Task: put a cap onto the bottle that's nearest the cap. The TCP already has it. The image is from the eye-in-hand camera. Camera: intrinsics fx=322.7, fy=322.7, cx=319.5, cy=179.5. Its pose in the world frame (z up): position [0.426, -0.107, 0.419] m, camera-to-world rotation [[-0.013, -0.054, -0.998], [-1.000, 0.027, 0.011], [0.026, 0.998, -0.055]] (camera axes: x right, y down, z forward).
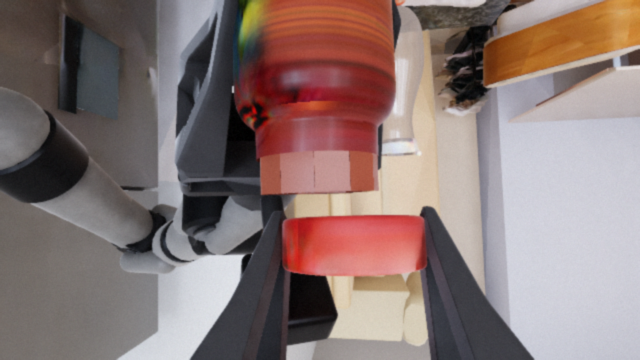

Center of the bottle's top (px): (319, 193)
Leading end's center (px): (352, 217)
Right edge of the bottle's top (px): (377, 191)
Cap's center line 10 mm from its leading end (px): (352, 247)
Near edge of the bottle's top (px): (315, 192)
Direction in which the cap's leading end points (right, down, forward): [-0.02, -0.99, 0.15]
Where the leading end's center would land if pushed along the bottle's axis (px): (351, 192)
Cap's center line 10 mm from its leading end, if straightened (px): (352, 247)
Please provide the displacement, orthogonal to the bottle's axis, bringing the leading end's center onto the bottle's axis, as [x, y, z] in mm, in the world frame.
[-2.8, 11.0, 0.0]
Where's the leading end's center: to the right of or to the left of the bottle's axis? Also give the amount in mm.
11.1 mm right
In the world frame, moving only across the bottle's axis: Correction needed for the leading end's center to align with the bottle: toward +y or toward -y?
+y
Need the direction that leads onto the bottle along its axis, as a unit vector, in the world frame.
[0.00, 0.00, -1.00]
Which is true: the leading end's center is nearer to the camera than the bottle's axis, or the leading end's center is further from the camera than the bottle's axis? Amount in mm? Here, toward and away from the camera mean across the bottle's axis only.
Hard to tell from this view: probably between 17.0 mm nearer and 12.0 mm further. A closer look or another angle would help.
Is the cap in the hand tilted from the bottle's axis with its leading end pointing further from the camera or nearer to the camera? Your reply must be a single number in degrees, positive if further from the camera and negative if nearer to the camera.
6
